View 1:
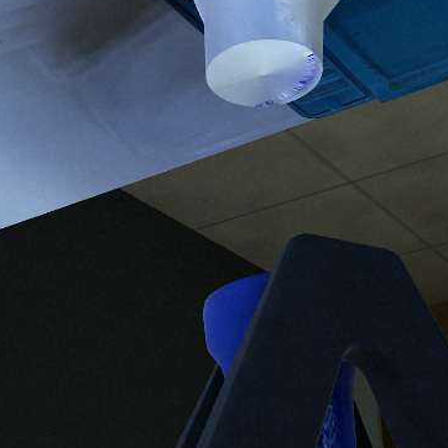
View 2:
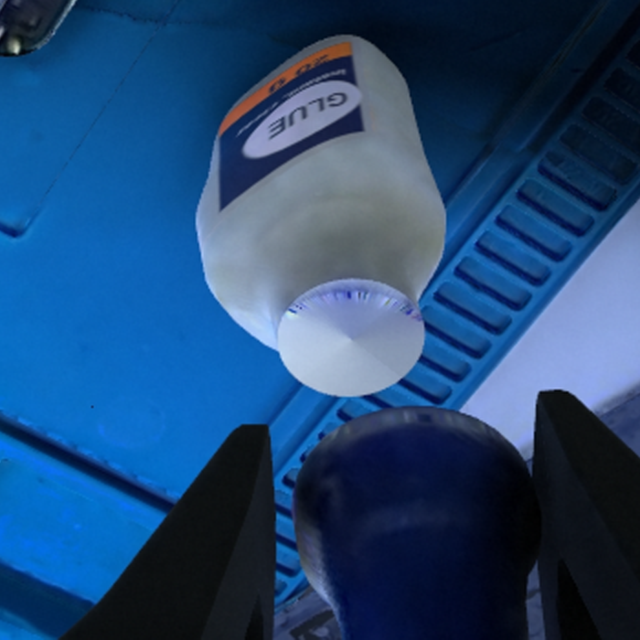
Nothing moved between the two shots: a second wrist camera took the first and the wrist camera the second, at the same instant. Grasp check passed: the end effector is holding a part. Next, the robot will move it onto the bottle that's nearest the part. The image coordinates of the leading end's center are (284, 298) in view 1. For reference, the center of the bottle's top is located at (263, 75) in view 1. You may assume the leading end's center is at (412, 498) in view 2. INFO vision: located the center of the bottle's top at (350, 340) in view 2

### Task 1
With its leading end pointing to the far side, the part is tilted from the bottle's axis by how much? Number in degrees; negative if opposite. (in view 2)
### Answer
3

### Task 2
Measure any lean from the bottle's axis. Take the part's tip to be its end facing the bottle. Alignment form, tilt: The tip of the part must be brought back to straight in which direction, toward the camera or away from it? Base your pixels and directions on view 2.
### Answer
The tip must be brought back 3° toward the camera.

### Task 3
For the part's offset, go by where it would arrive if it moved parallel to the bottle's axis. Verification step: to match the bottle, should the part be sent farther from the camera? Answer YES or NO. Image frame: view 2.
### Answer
YES

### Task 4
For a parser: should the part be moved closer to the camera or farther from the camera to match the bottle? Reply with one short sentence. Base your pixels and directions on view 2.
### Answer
It should be moved farther from the camera.

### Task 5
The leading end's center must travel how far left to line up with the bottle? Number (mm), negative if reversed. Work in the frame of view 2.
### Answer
4.5

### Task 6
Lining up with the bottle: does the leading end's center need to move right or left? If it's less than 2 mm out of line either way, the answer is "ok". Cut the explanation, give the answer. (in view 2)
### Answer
left
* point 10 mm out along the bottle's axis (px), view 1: (265, 134)
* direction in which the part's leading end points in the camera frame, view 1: [-0.09, -0.90, 0.44]
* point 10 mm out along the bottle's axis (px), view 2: (355, 389)
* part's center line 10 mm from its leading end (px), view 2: (423, 571)
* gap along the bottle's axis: 32.7 mm
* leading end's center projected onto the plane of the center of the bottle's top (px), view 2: (385, 313)
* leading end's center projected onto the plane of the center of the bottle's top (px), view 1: (274, 94)
